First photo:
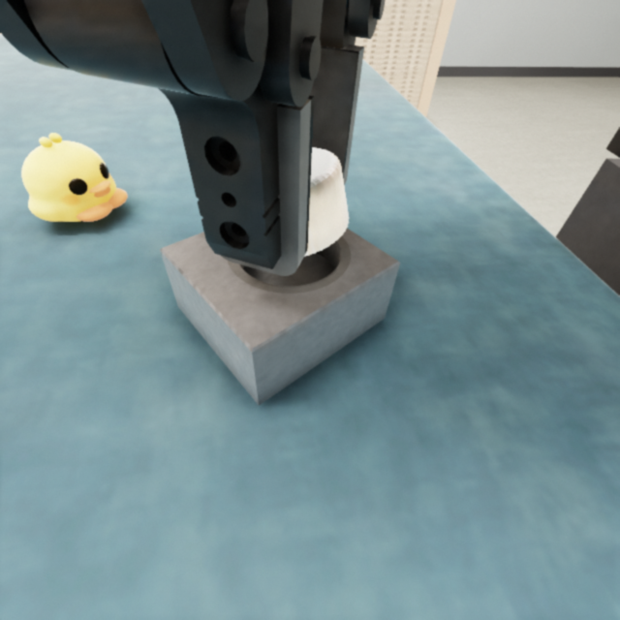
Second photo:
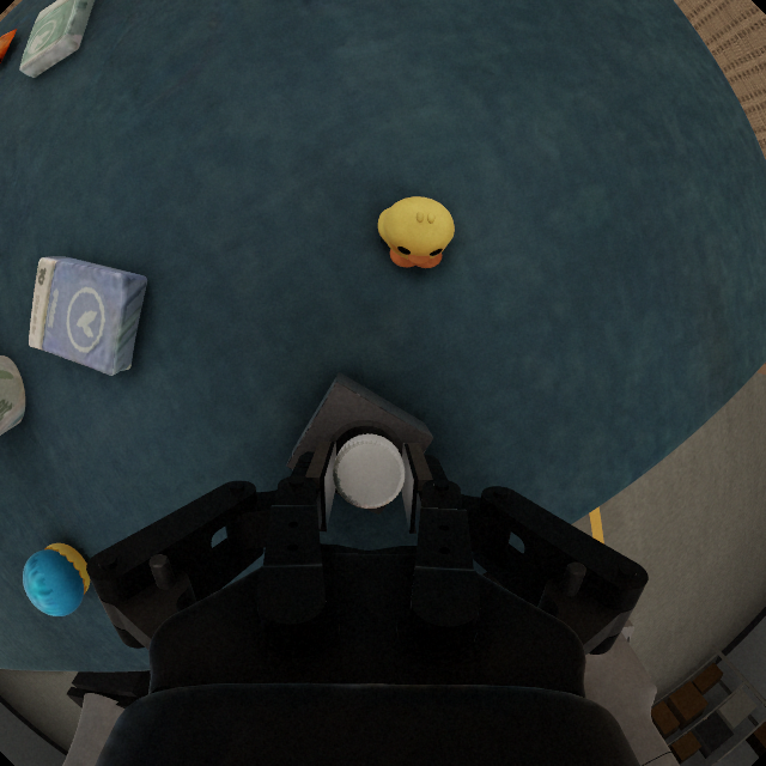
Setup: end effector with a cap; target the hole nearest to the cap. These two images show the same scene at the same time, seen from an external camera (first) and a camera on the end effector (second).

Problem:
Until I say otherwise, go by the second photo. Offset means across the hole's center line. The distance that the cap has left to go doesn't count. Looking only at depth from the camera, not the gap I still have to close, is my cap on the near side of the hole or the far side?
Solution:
It's on the far side.
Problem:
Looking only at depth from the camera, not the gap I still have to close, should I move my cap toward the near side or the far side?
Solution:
Toward the near side.
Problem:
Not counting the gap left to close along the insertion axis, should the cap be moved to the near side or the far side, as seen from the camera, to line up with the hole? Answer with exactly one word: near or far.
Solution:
near
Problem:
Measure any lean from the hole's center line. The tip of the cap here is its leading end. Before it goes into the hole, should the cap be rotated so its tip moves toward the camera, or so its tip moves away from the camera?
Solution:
It should be rotated so its tip moves toward the camera.
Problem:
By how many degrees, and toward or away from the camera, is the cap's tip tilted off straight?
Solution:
13 degrees, away from the camera.
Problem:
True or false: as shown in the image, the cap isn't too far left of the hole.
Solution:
True
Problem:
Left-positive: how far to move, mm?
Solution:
1.4 mm
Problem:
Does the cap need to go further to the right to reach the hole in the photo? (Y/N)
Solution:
N
